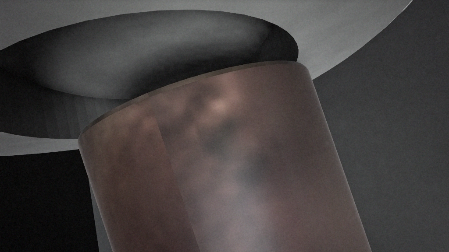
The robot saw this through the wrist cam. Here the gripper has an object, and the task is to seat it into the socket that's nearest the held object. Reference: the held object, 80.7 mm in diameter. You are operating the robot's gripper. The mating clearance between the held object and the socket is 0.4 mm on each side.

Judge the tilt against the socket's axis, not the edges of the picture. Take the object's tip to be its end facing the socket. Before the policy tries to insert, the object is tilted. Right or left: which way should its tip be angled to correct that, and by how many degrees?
Right, 3 degrees
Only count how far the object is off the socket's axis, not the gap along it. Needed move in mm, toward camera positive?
11 mm
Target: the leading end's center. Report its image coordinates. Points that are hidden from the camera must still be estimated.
(203, 115)
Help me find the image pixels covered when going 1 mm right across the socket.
3.0
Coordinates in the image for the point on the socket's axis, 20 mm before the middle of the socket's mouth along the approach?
(188, 163)
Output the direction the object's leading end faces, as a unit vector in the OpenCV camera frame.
[-0.33, -0.94, 0.10]
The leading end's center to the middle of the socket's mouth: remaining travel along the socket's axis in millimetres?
4 mm
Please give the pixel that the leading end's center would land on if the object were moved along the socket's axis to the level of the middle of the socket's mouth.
(201, 106)
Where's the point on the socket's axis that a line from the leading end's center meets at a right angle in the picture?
(176, 115)
